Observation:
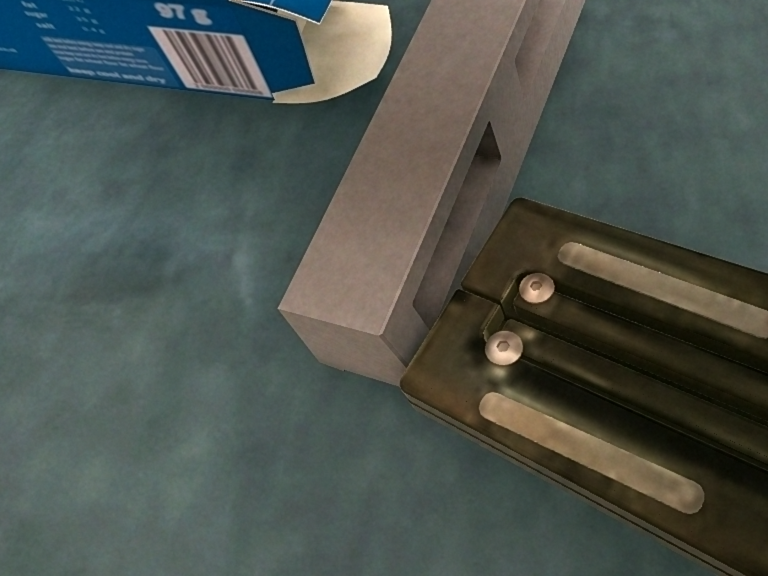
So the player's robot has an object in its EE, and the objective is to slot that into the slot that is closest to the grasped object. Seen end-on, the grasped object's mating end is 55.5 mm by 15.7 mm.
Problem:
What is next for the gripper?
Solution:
Swing the object's rear end 9° toward the top of the picture and 4° away from the viewer, pivoting on its leading end. Move the object 18.5 mm toward the top of the picture and 11.5 mm away from the viewer. Then push it straight in.

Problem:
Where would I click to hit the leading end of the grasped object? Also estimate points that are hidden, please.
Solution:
(464, 300)

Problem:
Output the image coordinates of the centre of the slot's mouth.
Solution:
(461, 224)

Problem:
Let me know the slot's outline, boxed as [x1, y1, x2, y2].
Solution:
[411, 119, 501, 333]

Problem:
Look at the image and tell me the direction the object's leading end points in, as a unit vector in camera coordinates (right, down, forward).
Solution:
[-0.79, -0.35, 0.51]

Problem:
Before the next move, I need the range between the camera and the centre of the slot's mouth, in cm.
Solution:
17.4 cm

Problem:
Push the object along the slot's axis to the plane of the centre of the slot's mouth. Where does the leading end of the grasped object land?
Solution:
(429, 292)
